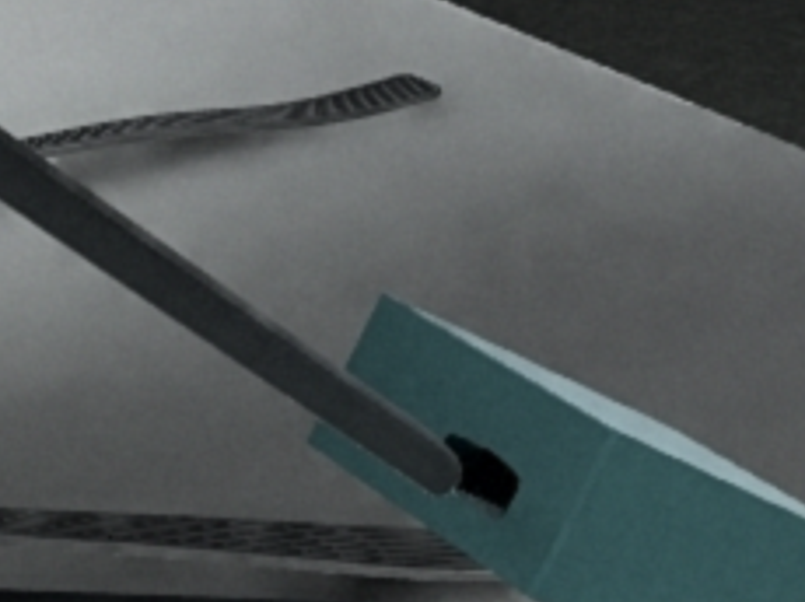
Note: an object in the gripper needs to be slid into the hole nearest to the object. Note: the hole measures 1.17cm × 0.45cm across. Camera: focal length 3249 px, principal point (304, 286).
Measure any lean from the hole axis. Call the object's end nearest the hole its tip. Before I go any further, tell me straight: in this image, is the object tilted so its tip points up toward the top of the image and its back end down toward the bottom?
No
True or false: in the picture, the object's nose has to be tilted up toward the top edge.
True
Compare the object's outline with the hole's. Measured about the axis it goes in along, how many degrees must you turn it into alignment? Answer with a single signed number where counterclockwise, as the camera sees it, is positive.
+5 degrees
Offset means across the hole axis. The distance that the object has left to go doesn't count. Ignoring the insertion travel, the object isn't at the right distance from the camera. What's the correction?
Move it farther from the camera.
